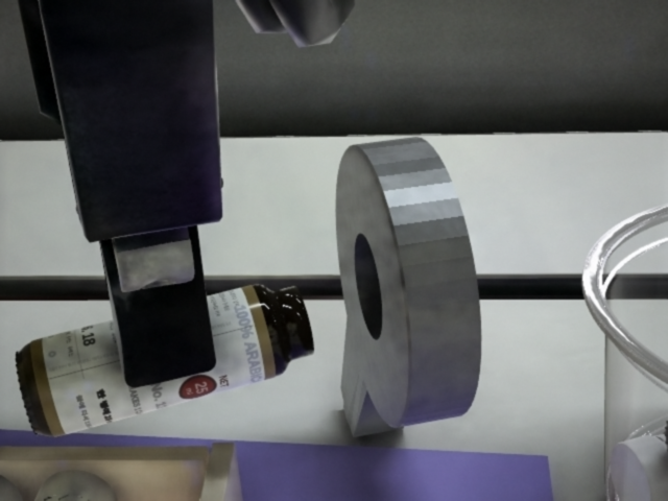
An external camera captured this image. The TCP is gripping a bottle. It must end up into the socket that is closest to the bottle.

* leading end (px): x=303, y=320
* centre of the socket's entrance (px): x=367, y=286
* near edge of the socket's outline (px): x=379, y=284
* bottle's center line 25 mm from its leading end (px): x=208, y=345
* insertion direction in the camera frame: [0.97, -0.14, 0.18]
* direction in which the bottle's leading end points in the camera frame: [0.95, -0.24, 0.20]
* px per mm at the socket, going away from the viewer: 0.8
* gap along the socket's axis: 18 mm
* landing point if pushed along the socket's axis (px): x=369, y=309
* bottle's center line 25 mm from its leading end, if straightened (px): x=206, y=335
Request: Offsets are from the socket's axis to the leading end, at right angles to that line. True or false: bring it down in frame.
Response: False
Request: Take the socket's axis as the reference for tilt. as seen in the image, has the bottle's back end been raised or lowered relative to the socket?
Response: it's been lowered.
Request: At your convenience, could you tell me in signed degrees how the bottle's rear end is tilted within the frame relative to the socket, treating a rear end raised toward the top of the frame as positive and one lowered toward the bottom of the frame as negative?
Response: -6°
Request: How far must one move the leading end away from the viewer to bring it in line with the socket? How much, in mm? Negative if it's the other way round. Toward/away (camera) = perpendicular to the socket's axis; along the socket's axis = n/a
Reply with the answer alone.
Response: -2
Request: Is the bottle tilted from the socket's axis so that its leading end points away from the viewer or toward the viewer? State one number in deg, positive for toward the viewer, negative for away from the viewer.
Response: -1
